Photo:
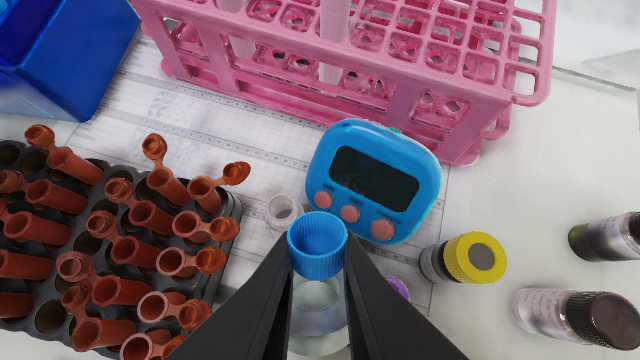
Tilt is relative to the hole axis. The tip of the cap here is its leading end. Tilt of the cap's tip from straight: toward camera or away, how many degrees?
Away, 12°
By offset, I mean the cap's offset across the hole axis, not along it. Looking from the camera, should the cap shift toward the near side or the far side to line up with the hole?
Far side
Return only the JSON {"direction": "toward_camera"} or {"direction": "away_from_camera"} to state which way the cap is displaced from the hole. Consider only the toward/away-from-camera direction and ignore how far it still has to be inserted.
{"direction": "toward_camera"}
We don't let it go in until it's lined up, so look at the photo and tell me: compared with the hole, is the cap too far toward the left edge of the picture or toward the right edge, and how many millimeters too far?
Toward the right edge, 1.9 mm
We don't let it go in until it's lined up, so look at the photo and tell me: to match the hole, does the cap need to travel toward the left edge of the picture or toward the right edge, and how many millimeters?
Toward the left edge, 1.9 mm
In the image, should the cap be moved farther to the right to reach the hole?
No
